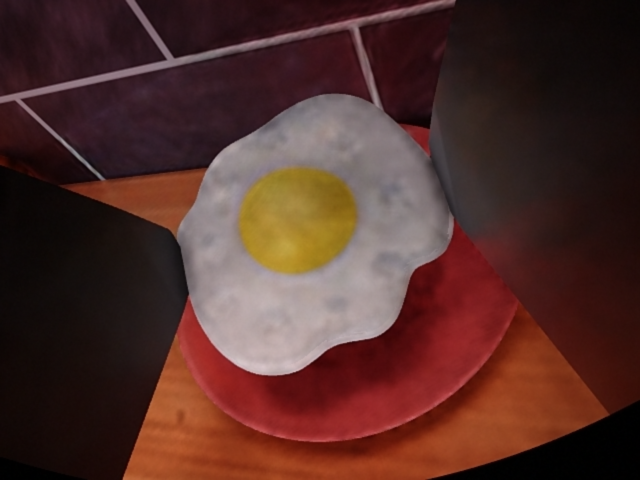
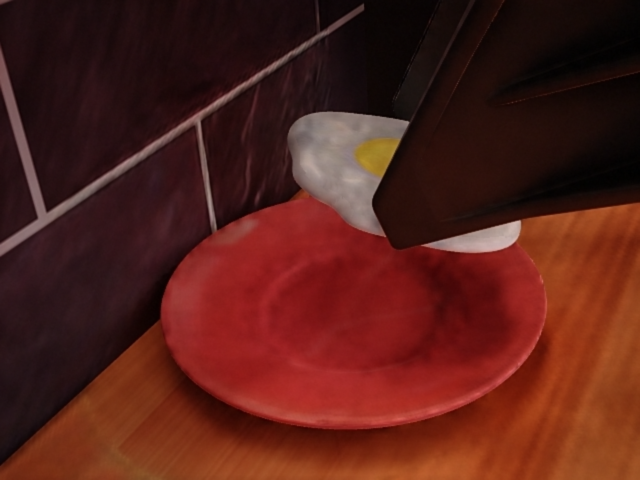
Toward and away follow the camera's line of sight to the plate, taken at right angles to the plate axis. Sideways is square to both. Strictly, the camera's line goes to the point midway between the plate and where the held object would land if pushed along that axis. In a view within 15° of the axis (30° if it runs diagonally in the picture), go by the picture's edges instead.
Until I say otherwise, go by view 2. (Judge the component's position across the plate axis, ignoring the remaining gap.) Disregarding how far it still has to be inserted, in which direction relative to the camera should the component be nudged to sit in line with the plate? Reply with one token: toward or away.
away
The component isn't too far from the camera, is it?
No, it isn't.
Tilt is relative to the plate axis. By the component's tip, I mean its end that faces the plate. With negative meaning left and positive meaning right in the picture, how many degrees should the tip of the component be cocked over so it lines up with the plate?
16.6°
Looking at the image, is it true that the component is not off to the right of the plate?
No
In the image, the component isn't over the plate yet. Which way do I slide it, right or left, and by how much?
Left, 11 mm
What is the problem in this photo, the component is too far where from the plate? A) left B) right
B
